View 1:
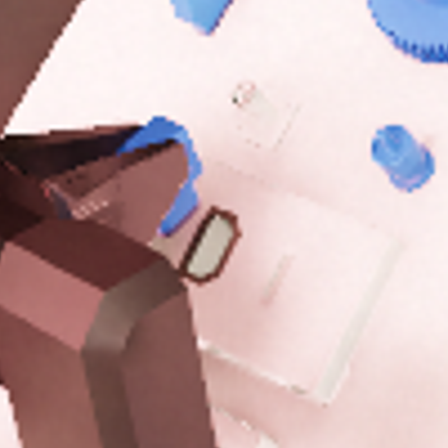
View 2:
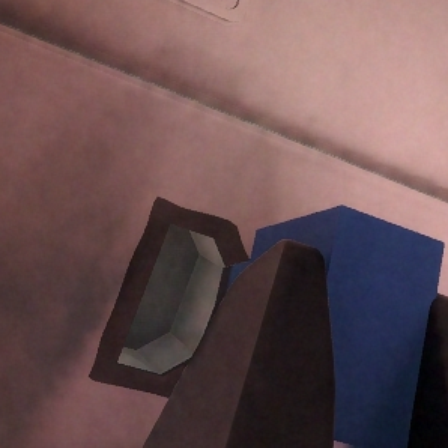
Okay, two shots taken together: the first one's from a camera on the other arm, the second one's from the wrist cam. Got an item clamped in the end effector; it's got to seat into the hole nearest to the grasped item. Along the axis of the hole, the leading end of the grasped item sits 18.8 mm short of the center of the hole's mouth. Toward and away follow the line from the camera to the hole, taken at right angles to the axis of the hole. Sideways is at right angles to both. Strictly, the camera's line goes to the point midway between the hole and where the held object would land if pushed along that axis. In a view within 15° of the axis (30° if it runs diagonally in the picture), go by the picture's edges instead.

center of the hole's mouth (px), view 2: (179, 304)

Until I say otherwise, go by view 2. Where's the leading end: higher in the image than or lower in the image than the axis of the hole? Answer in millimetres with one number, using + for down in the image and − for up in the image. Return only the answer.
0.2

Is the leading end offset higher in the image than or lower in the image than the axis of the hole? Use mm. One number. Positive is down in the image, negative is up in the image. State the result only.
0.2
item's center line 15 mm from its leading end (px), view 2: (308, 339)
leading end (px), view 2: (238, 349)
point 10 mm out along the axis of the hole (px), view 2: (206, 326)
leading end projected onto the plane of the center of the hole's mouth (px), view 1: (212, 247)
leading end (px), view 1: (178, 217)
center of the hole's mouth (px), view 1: (210, 247)

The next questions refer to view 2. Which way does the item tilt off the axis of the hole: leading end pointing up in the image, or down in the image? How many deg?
19° down

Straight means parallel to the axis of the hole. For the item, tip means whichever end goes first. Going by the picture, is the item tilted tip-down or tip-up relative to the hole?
tip-down

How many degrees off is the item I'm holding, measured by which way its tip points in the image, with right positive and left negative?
-7°
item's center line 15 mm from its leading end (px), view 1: (160, 176)
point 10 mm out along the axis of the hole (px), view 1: (193, 231)
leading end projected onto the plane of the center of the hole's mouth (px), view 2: (183, 305)

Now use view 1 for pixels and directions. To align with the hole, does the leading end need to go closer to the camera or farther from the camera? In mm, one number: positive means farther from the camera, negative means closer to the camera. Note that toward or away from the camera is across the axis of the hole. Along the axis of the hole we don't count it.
0.5
